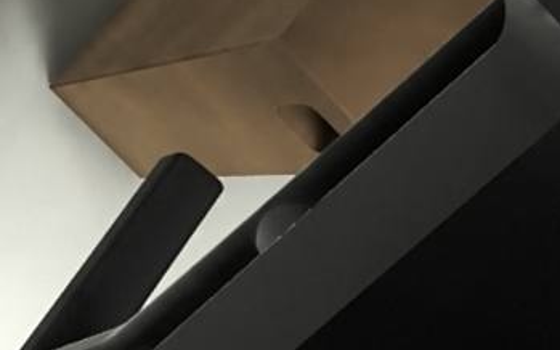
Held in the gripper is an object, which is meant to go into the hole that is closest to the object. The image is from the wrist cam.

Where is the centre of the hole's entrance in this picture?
(312,129)

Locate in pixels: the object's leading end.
(194,170)

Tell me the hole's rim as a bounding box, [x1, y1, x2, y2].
[269, 102, 356, 154]

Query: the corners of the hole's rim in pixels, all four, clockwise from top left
(269,107), (309,102), (356,152), (314,154)

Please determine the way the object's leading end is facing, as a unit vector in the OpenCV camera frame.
[0.58, -0.77, 0.26]

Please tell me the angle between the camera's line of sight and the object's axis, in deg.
72 degrees

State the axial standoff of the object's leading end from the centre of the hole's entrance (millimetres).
16 mm

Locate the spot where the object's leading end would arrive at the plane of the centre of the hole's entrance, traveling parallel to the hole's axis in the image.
(258,91)

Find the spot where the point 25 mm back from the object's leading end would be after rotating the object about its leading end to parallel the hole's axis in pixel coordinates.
(86,302)

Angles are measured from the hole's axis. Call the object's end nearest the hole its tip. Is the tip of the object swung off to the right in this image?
No.

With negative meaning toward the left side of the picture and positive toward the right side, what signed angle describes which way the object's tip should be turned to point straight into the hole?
+3°

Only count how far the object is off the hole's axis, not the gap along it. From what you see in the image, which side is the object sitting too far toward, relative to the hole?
The left

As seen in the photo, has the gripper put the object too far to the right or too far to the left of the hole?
It has put it too far to the left.

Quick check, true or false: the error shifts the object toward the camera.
False

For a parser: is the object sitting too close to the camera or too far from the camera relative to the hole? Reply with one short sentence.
It is too far from the camera.

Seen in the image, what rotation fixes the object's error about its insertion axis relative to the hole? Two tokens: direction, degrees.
clockwise 7

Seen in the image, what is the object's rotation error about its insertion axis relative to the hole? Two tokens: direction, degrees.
anticlockwise 7
